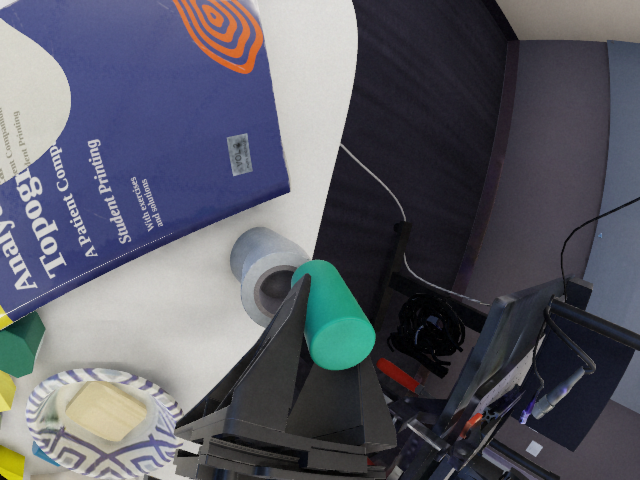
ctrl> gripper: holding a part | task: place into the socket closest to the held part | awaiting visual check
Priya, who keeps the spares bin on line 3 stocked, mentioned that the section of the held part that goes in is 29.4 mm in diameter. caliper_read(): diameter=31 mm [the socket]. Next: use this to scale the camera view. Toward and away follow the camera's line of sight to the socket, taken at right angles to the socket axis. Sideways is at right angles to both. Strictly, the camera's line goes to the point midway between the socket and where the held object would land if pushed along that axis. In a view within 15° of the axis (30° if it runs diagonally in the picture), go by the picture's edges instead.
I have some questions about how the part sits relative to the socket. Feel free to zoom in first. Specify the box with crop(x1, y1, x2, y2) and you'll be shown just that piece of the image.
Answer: crop(180, 200, 370, 390)
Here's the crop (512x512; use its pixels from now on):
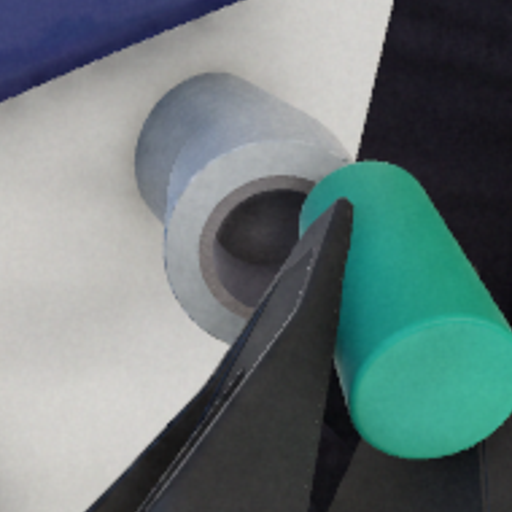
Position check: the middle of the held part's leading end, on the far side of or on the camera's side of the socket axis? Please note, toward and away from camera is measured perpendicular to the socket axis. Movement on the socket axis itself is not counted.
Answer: Camera's side
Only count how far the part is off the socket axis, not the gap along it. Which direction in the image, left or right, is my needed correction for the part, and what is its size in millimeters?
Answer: Left, 20.5 mm
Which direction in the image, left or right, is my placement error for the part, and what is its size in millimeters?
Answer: Right, 20.5 mm
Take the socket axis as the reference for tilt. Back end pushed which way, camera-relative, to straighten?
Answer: Toward the camera.
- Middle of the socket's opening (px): (279,252)
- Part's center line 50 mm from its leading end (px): (425,352)
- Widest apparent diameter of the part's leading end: 133 px
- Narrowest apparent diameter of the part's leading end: 115 px
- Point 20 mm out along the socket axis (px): (289,286)
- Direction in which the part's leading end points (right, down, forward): [-0.22, -0.32, 0.92]
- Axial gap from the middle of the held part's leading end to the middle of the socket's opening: 10.9 mm
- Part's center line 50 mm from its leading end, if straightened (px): (427,318)
